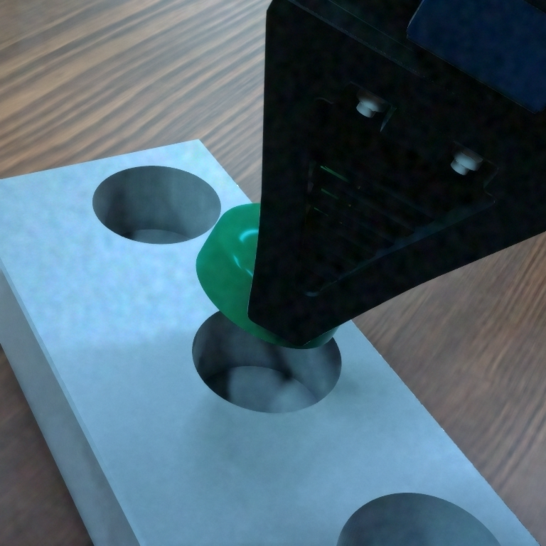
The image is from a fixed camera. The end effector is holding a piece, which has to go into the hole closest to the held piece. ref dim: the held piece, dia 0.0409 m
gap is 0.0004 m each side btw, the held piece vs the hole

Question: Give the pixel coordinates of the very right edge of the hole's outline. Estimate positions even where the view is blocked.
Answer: [341, 366]
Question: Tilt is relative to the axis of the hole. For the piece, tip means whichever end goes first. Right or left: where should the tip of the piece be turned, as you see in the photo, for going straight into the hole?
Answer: right
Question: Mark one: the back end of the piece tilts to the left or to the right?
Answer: right
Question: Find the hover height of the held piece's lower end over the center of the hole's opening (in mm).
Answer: 23.0 mm
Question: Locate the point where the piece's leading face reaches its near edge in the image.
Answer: [261, 341]
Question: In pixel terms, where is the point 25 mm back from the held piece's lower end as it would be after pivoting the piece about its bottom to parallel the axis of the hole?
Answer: [280, 216]
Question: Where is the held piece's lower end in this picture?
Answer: [267, 292]
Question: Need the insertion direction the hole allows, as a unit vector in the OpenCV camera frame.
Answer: [-0.13, 0.74, 0.66]
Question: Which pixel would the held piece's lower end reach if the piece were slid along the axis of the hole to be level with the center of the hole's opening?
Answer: [257, 352]
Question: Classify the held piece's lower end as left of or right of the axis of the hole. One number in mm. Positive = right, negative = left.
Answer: -2.9
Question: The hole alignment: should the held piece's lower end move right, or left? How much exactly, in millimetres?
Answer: Right, 2.9 mm
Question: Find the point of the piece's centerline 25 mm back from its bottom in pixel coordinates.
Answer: [313, 219]
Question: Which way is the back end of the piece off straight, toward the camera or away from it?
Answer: Away from the camera, by 8°.
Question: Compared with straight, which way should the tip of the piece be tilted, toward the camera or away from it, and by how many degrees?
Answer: Away from the camera, 8°
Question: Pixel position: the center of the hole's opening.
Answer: [267, 353]
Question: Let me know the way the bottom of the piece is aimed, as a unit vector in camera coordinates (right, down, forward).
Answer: [-0.46, 0.72, 0.52]
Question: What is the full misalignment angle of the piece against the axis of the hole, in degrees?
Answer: 21°
